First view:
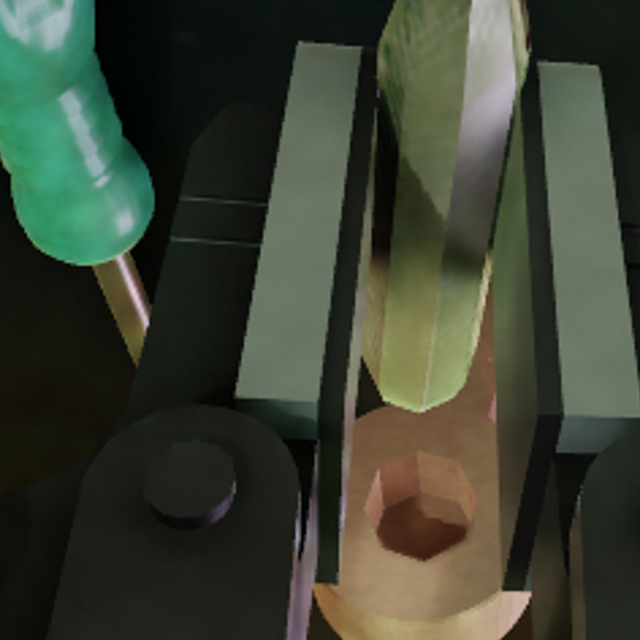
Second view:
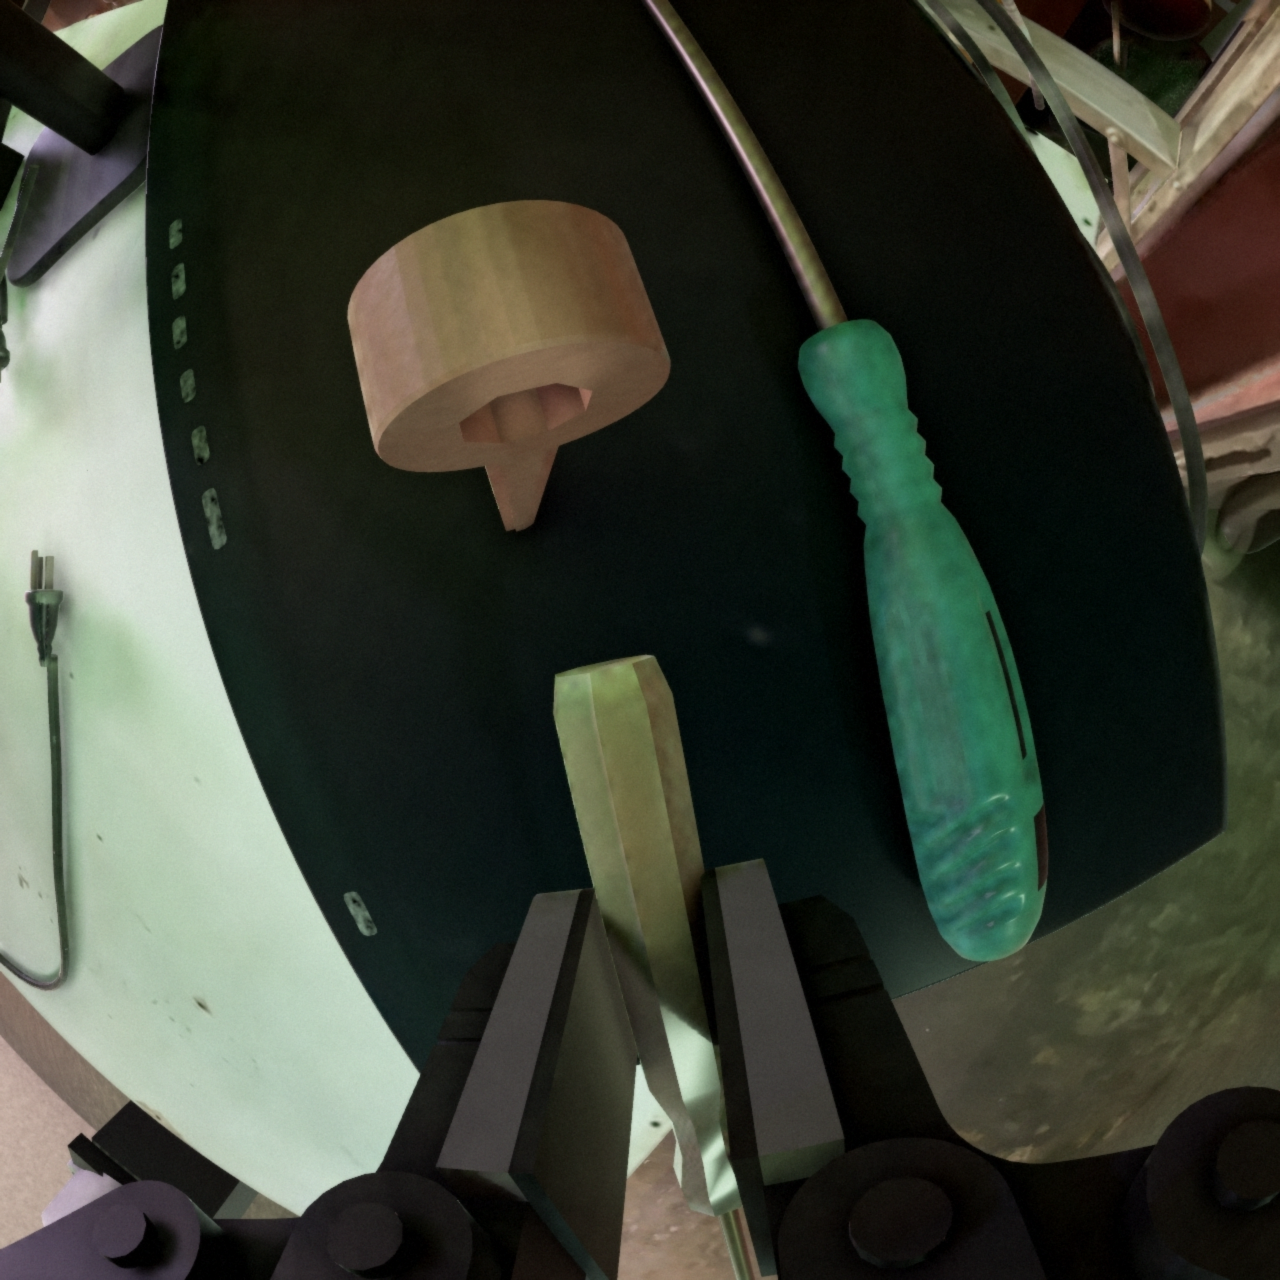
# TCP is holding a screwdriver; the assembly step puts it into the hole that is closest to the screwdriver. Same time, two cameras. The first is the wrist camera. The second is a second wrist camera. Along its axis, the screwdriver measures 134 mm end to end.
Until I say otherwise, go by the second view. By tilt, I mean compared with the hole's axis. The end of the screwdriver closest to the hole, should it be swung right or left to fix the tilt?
It should be swung left.
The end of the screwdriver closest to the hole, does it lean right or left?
It leans right.
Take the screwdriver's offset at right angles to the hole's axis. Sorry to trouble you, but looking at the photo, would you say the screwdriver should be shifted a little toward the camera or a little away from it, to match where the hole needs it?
toward
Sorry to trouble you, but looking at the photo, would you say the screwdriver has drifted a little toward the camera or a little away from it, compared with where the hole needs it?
away
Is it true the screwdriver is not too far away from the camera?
No
